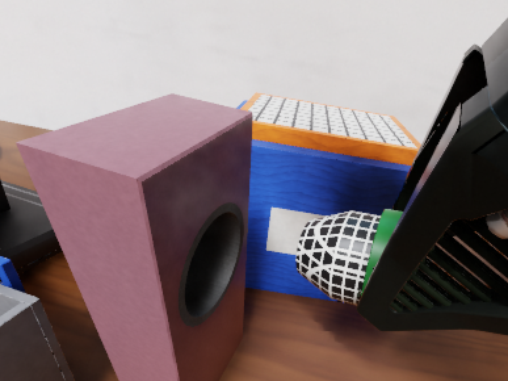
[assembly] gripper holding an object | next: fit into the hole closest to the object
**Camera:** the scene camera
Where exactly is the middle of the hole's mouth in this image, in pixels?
(216, 264)

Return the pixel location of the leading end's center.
(306, 246)

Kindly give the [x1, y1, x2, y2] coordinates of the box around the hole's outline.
[184, 212, 240, 317]

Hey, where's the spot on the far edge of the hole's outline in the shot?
(234, 267)

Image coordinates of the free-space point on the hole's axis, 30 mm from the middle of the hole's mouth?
(285, 288)

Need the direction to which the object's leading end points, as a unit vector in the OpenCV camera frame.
[-0.91, -0.22, 0.34]

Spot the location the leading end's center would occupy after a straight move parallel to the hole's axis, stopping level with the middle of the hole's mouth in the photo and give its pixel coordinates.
(244, 227)

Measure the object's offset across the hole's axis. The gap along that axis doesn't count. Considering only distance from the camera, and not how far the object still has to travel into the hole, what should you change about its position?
Move it closer to the camera

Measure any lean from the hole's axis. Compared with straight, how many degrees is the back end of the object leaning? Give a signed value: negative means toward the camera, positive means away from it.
-9°

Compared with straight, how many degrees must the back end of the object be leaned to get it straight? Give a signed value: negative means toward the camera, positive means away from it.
+9°

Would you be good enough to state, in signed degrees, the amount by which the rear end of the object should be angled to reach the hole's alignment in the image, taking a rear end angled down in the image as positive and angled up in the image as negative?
+3°

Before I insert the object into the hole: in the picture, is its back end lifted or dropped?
Lifted

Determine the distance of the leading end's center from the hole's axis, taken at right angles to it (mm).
27 mm
